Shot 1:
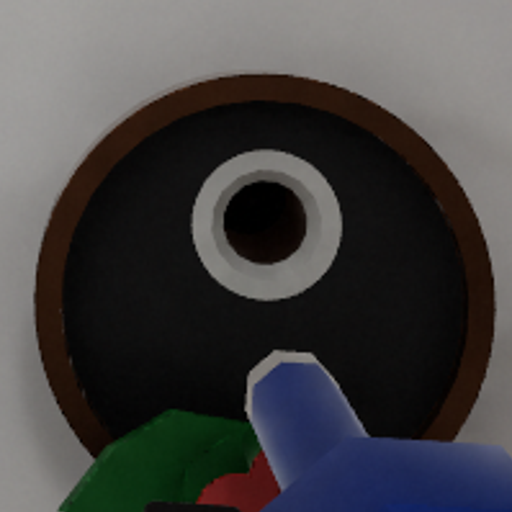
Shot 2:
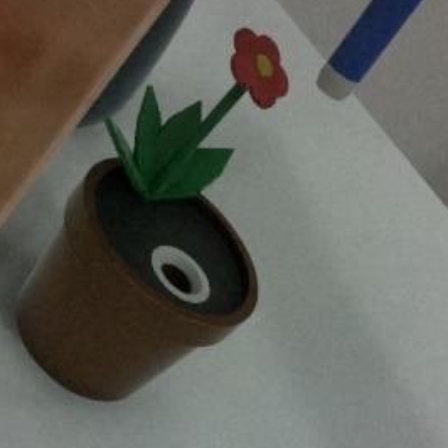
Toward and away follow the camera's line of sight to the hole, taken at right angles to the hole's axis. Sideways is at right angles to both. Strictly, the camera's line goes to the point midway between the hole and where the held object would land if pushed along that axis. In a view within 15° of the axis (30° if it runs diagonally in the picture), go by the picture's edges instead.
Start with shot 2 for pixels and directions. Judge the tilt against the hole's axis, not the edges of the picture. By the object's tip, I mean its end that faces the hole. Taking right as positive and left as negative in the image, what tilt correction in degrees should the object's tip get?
-7°
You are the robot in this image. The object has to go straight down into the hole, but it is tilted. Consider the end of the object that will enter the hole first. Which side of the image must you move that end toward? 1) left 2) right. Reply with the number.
1
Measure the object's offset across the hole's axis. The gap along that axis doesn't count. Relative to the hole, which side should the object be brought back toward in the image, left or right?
Right
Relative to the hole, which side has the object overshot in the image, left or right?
Left
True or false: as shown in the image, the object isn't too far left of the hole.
False
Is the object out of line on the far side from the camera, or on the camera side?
On the far side from the camera, 8 mm.
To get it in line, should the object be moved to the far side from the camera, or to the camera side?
To the camera side, 8 mm.
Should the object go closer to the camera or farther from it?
Closer
